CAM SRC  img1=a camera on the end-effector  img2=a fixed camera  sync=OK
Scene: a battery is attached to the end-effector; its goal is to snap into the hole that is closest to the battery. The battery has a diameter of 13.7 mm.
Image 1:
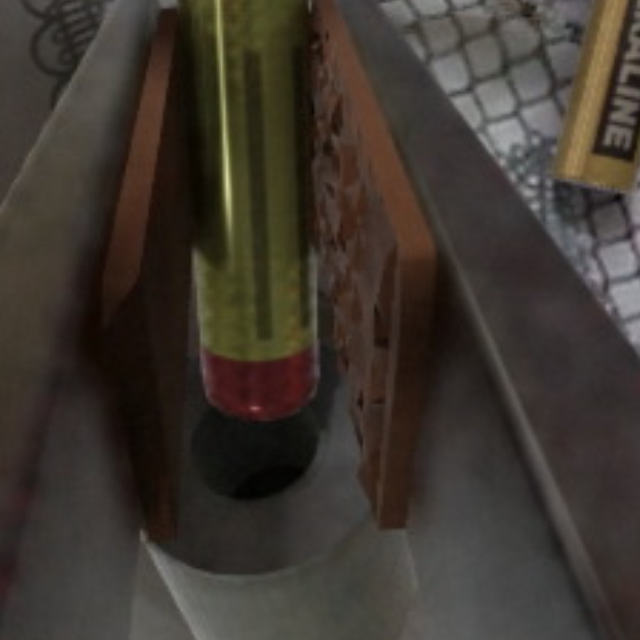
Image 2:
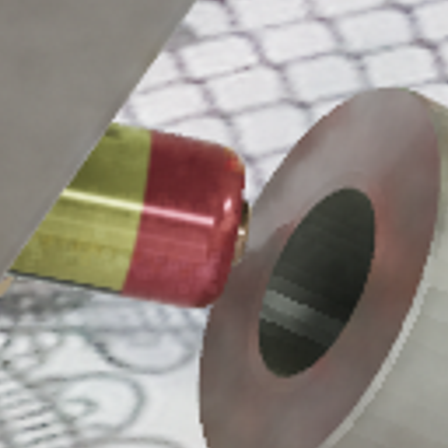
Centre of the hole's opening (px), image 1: (254, 439)
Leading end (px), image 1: (261, 403)
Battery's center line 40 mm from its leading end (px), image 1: (246, 71)
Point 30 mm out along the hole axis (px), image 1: (198, 266)
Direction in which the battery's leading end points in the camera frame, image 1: [0.04, 0.97, 0.25]
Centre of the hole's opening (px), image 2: (316, 282)
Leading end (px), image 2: (244, 233)
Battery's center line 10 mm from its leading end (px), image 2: (123, 210)
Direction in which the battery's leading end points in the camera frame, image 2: [0.97, 0.19, 0.12]
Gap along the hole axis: 6.7 mm
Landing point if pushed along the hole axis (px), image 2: (313, 264)
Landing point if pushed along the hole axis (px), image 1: (271, 436)
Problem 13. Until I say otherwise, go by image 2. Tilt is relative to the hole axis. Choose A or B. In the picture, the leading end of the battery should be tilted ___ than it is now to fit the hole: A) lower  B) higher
A
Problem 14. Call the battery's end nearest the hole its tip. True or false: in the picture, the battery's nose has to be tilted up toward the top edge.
False
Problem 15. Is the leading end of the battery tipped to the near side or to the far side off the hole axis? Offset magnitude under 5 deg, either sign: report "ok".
Near side
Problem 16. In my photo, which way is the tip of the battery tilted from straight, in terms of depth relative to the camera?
Toward the camera
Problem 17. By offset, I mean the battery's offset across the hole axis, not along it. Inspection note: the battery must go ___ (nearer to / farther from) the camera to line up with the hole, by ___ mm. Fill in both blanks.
Nearer to, 1.9 mm
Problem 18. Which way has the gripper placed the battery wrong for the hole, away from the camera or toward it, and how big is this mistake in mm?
Away from the camera, 1.9 mm.
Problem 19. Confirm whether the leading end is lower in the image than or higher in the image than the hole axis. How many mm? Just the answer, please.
Higher, 1.2 mm
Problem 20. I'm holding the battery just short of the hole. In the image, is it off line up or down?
up
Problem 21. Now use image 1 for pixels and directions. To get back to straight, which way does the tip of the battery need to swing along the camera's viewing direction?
Away from the camera
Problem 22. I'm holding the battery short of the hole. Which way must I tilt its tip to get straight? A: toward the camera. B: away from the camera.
B
